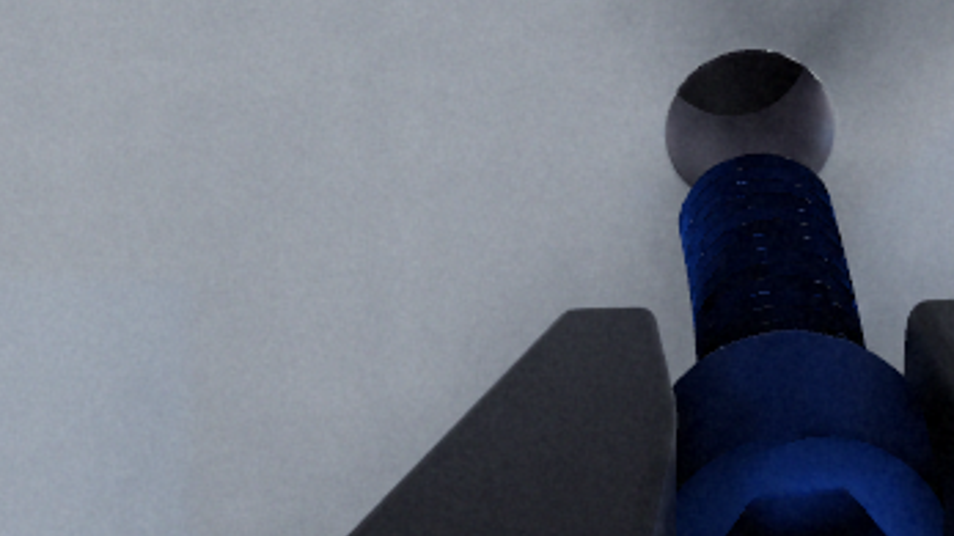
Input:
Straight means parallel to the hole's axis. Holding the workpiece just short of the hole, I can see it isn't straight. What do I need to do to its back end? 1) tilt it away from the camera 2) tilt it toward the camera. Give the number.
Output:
2
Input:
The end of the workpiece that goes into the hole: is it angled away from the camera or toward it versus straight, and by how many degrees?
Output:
Toward the camera, 6.7°
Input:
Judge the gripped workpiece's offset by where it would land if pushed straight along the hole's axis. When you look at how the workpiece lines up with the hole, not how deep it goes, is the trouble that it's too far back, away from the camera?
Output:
Yes
